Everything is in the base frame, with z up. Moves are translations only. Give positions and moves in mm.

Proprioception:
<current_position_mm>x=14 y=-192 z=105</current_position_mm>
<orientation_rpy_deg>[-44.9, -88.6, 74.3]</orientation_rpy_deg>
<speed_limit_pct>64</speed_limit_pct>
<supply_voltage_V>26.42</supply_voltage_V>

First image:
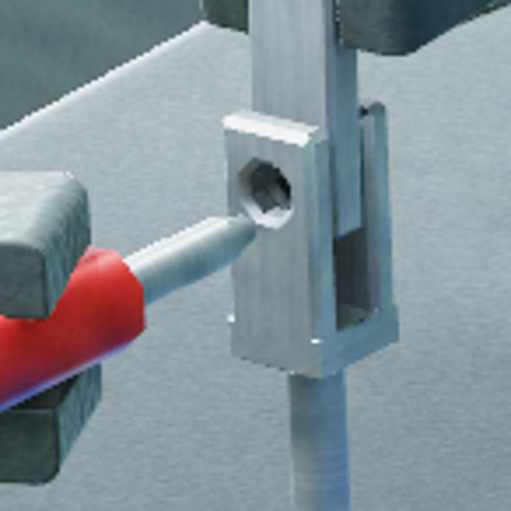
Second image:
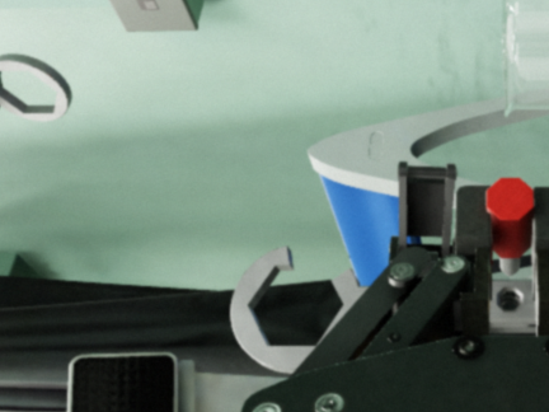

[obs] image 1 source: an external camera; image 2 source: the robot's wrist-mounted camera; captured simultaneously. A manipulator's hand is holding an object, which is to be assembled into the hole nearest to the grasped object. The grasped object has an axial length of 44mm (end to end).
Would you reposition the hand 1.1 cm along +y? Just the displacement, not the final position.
x=0 y=11 z=0
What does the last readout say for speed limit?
64%
